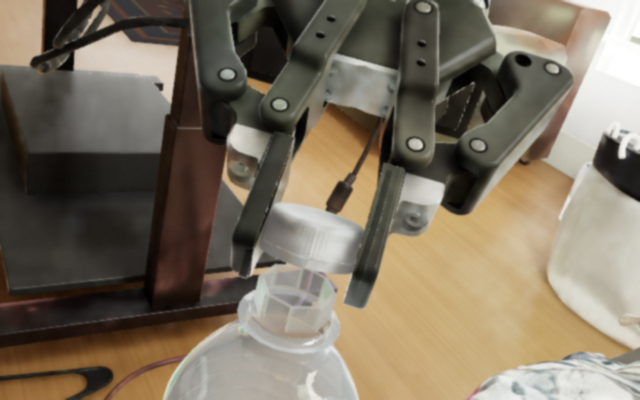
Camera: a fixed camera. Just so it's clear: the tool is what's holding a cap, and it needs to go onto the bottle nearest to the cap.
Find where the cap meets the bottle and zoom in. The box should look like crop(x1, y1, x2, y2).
crop(210, 210, 370, 370)
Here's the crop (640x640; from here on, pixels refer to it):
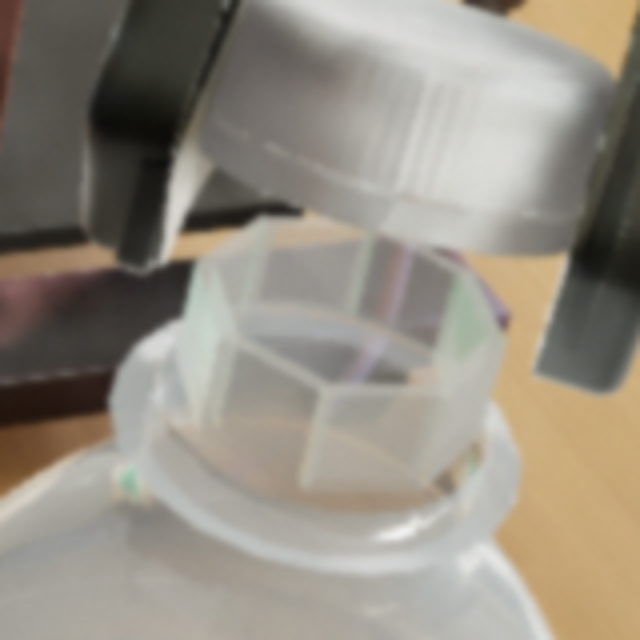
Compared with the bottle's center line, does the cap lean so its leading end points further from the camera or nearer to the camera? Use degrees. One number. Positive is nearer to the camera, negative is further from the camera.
+18
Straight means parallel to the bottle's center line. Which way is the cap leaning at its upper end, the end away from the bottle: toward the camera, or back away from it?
Back away from it
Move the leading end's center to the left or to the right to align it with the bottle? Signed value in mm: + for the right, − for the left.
-0.3
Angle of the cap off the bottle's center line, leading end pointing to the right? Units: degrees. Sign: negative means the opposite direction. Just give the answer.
-1
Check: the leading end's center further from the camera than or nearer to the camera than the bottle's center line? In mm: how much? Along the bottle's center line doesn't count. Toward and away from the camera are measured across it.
0.3 mm further
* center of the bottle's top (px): (353, 302)
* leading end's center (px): (387, 186)
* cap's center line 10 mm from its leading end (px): (424, 52)
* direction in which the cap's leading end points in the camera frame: [-0.26, 0.96, 0.14]
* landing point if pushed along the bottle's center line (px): (357, 301)
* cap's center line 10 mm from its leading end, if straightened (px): (419, 66)
